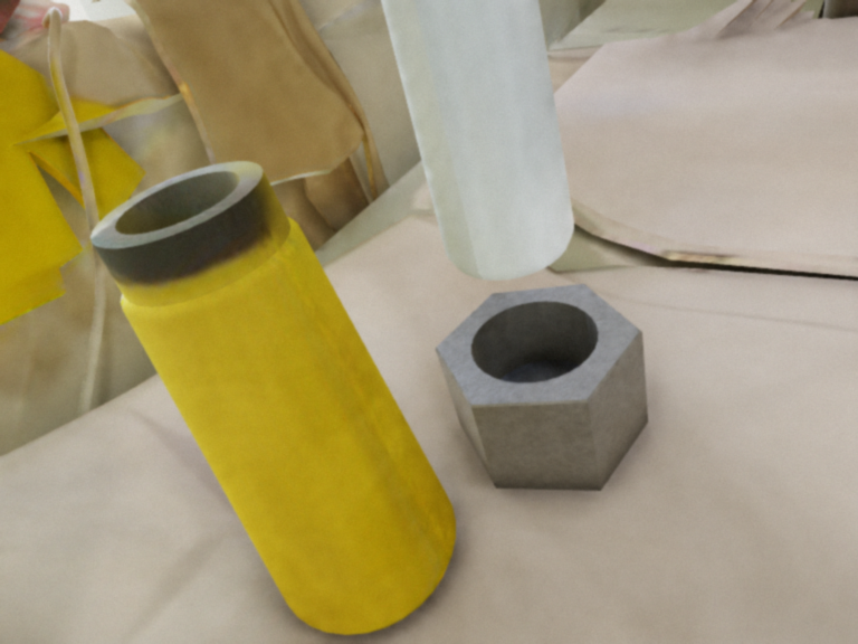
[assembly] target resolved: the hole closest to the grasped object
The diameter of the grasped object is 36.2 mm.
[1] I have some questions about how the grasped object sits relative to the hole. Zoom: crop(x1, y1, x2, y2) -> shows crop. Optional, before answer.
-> crop(240, 0, 770, 530)
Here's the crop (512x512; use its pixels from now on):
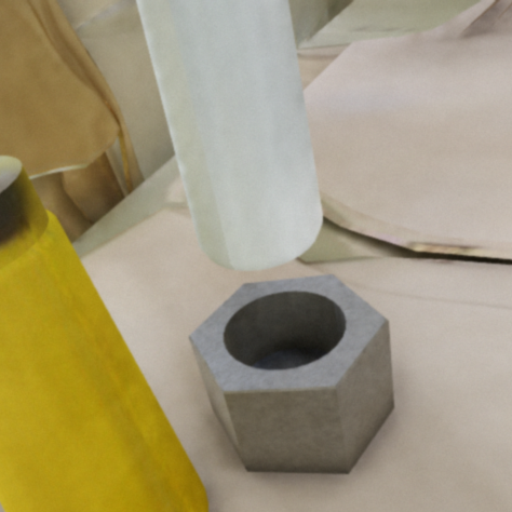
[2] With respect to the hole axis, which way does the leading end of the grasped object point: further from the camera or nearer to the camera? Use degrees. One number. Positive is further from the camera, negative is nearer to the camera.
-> 4
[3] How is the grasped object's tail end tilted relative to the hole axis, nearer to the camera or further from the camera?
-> Nearer
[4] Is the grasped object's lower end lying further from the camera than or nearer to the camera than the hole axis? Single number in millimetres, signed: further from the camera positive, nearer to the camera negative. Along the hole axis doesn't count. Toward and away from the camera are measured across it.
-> 9.1
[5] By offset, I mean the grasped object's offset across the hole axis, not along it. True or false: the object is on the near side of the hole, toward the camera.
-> False
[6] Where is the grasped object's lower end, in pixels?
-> (260, 235)
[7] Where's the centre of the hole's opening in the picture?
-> (282, 327)
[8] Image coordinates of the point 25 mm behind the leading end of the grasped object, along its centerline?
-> (244, 158)
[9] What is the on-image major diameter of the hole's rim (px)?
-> 124
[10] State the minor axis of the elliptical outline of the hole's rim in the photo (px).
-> 77
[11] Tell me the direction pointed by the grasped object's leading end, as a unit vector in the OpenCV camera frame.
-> [0.26, 0.74, 0.62]
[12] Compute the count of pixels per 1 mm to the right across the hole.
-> 3.3
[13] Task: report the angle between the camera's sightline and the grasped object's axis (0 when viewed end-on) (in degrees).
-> 57
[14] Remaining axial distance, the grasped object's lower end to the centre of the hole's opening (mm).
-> 28.0 mm
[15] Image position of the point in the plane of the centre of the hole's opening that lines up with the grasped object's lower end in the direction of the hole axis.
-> (276, 310)
